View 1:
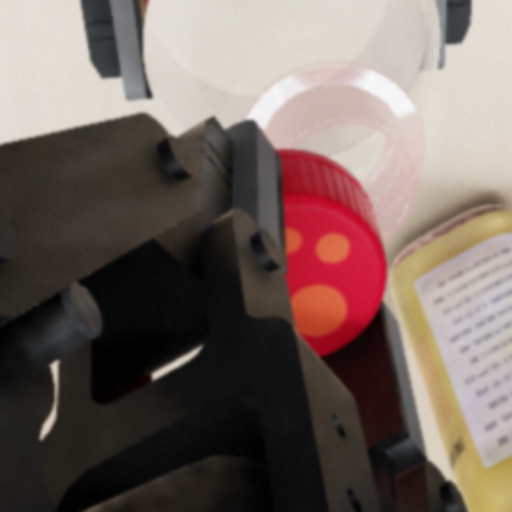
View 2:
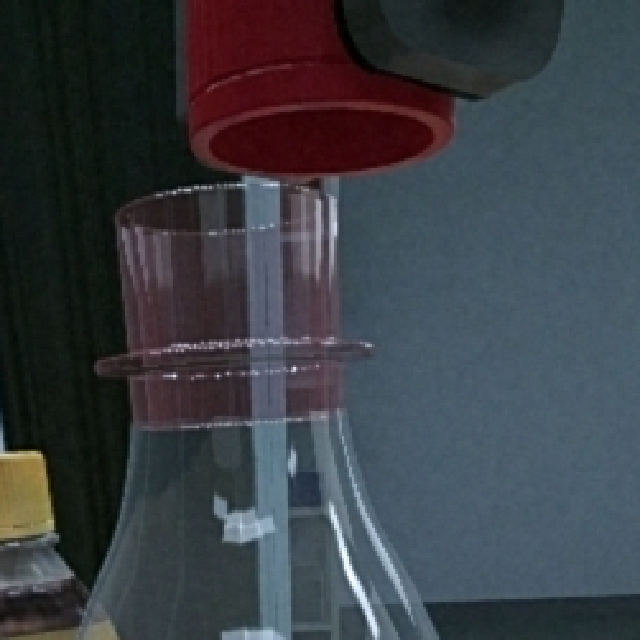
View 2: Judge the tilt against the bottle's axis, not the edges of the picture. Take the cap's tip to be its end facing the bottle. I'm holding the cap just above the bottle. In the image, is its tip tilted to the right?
No
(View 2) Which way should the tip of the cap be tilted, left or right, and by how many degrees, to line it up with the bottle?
Right, 1.7 degrees
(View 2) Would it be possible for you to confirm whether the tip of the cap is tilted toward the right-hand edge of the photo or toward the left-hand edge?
It is tilted toward the left-hand edge.
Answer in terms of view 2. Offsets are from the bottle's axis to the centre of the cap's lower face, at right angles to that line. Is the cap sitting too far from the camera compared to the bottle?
Yes
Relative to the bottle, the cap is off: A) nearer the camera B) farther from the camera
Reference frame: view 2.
B
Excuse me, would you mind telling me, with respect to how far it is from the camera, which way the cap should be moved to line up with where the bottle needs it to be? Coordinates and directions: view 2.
Nearer the camera
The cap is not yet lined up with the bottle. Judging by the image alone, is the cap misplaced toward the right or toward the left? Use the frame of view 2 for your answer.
Toward the right
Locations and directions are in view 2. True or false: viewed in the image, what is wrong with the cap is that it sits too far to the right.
True
